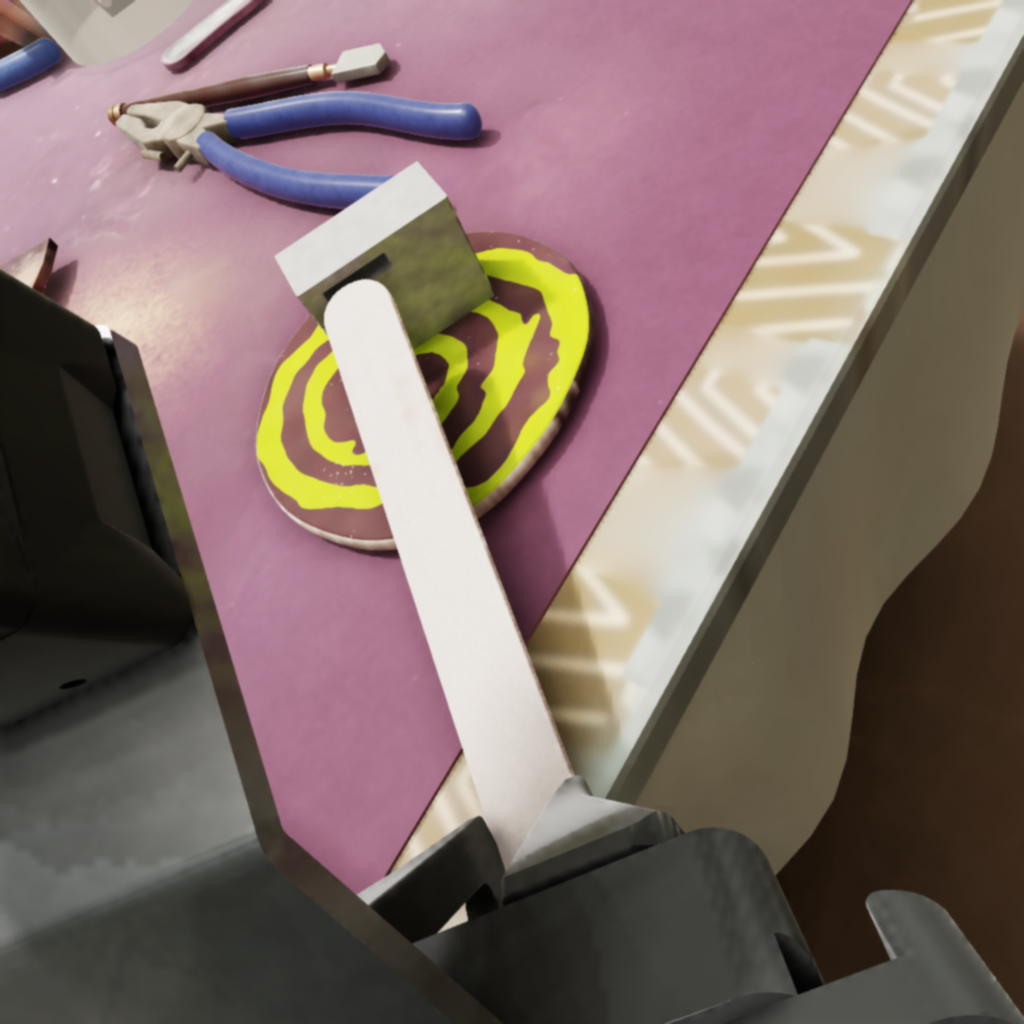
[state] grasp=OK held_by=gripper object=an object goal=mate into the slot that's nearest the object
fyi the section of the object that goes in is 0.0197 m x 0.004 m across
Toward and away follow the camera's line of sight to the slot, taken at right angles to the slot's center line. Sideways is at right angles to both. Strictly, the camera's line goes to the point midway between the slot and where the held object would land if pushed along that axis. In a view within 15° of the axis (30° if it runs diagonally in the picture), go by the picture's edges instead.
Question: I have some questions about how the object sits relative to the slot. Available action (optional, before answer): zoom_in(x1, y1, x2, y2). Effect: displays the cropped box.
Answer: zoom_in(190, 160, 520, 490)
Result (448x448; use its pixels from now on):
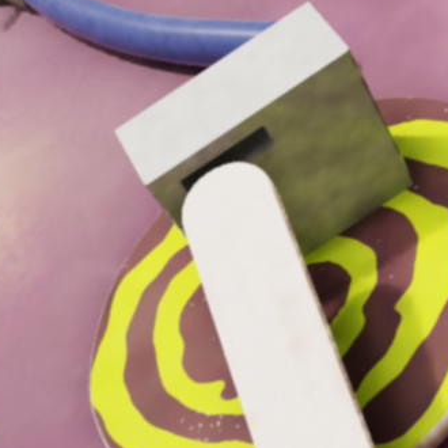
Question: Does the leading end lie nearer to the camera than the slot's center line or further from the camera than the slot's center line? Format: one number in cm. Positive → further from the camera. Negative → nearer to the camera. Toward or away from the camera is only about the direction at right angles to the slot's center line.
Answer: -0.21
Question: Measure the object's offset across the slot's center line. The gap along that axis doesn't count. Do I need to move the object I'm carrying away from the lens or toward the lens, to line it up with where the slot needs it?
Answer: I need to move it away from the lens.
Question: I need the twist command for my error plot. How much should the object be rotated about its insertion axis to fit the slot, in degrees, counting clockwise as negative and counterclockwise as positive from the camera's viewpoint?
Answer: -2°
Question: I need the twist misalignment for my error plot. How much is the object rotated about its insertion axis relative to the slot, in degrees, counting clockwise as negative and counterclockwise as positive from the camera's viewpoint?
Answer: 2°
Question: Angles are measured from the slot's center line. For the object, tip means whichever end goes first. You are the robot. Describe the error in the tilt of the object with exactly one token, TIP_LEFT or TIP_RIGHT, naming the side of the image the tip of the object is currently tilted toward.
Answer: TIP_RIGHT
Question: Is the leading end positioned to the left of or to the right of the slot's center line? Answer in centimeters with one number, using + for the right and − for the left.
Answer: -0.28
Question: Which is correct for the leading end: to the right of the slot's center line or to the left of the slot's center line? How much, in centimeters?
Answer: 0.28 cm left
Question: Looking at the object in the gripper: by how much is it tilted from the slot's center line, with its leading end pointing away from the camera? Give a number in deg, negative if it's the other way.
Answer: -11
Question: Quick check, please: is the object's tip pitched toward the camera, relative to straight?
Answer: Yes
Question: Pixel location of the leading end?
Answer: [218, 173]
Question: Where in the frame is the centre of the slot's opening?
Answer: [227, 163]
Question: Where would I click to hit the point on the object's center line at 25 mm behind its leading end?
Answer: [251, 269]
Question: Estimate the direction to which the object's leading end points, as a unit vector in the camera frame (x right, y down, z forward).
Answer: [-0.34, -0.84, 0.42]
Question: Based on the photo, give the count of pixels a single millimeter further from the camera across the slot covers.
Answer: 4.2
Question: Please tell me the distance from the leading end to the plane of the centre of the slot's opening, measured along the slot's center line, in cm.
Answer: 0.42
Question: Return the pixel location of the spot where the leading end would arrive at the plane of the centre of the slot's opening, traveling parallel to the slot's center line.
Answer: [211, 162]
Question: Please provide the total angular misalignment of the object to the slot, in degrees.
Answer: 15
